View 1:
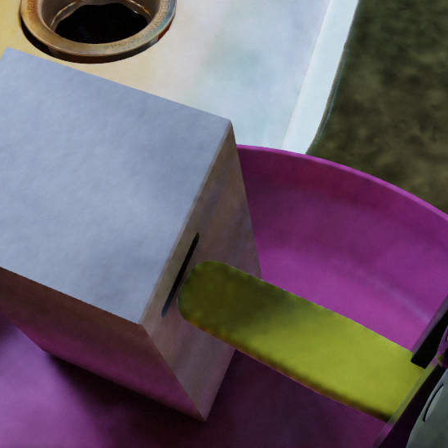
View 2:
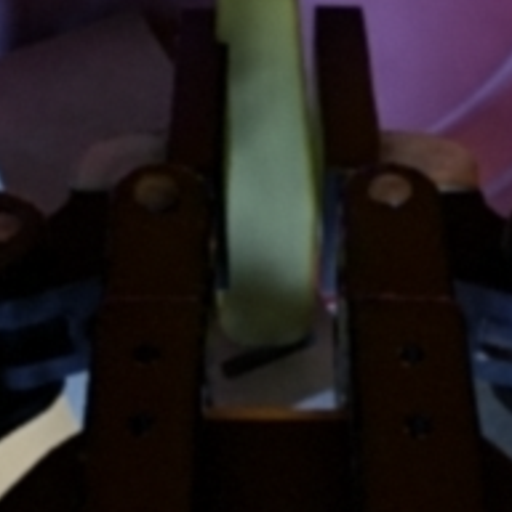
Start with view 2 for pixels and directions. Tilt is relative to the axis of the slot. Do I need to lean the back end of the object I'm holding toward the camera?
Yes.
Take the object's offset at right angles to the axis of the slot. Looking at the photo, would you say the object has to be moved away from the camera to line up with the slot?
No
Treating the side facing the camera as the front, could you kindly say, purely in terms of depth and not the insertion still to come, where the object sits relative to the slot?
Behind it
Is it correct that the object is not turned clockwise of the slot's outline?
No
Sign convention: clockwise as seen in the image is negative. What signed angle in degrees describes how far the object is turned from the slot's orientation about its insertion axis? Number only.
-24
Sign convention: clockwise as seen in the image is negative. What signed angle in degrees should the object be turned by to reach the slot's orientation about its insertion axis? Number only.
24
